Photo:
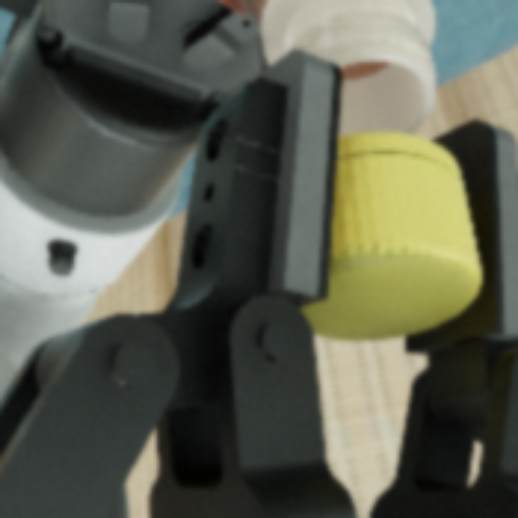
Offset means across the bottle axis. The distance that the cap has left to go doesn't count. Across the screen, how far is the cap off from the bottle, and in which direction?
3.0 mm to the left

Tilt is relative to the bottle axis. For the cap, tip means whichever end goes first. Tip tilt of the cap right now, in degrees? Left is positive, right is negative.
-4°

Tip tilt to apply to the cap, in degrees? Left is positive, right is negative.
+4°

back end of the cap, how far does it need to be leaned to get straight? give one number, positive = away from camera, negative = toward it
-4°

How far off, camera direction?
1.2 mm too far from the camera.

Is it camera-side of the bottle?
No.
